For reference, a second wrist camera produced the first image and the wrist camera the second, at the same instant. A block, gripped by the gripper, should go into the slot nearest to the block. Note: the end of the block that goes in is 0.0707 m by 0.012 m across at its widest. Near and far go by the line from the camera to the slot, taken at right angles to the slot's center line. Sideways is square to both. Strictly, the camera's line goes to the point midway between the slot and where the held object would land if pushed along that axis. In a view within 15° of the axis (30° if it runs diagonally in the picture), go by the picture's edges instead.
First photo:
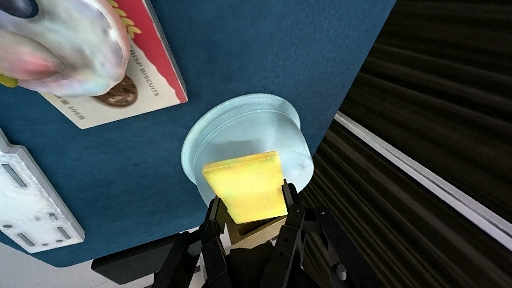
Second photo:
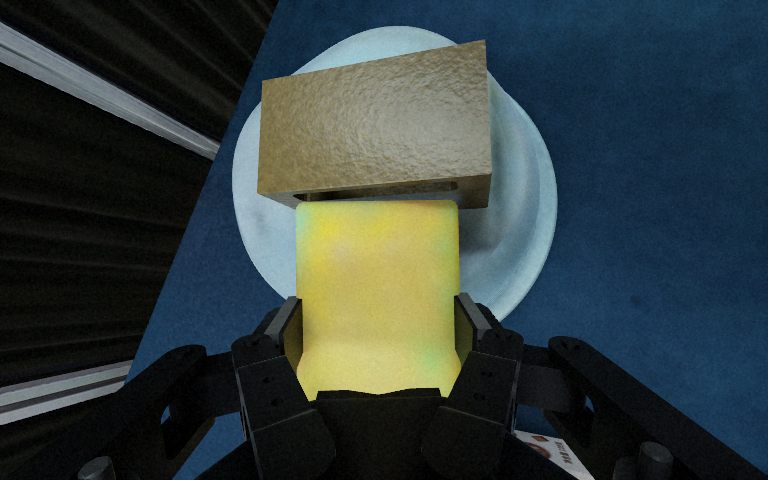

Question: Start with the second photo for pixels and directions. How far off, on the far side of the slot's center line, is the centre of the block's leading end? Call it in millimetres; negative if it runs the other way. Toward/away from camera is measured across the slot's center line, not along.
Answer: 3.4

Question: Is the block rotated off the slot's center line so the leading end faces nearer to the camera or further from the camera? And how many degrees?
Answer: 8 degrees nearer

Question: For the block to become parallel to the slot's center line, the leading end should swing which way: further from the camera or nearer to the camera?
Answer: Further

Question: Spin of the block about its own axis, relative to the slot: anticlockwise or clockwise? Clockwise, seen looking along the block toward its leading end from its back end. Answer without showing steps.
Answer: Clockwise
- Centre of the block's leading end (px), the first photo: [261, 215]
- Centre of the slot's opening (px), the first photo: [264, 218]
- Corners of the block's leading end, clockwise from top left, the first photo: [236, 216], [286, 206], [288, 214], [236, 224]
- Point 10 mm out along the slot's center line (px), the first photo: [262, 216]
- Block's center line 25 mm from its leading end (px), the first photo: [257, 205]
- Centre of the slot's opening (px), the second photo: [372, 192]
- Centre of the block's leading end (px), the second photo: [377, 201]
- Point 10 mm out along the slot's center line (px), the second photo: [372, 215]
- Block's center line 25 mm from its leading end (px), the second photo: [377, 257]
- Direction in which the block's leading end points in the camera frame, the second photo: [-0.01, -1.00, 0.01]
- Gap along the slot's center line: 3.0 mm
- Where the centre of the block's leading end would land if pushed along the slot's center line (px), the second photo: [377, 194]
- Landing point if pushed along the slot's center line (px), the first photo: [262, 216]

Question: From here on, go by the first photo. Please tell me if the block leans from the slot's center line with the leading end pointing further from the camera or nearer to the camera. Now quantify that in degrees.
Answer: 7 degrees nearer

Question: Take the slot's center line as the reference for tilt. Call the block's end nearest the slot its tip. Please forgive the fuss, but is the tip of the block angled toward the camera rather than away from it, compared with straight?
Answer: Yes

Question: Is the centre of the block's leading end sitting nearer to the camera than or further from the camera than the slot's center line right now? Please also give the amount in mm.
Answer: 3.9 mm further
